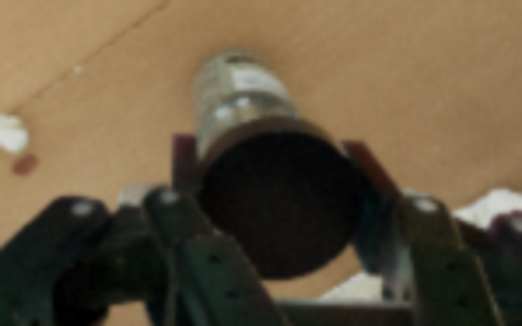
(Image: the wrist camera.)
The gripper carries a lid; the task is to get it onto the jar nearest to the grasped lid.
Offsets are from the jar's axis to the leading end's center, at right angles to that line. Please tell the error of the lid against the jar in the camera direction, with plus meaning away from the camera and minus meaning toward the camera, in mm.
-5.9 mm

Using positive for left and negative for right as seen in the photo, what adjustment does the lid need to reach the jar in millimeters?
+2.5 mm
